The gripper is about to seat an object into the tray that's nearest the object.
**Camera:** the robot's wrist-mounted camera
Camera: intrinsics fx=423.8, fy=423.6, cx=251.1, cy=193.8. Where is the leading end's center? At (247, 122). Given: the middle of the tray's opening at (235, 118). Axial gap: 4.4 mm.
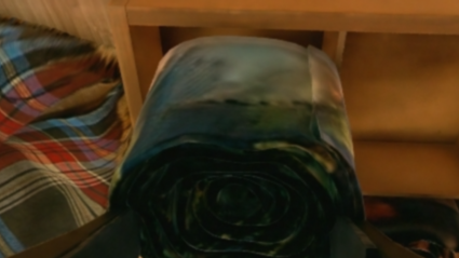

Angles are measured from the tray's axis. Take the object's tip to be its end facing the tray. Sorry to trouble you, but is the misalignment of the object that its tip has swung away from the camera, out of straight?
No

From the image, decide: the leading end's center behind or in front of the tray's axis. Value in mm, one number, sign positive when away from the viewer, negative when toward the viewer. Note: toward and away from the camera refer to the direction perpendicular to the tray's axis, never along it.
-1.7

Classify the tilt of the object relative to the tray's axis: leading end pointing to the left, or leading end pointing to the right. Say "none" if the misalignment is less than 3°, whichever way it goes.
none
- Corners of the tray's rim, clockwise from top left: (128, 23), (340, 30), (315, 190), (157, 183)
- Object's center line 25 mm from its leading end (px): (244, 161)
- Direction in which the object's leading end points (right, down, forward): [0.04, -0.73, 0.69]
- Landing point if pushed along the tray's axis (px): (248, 117)
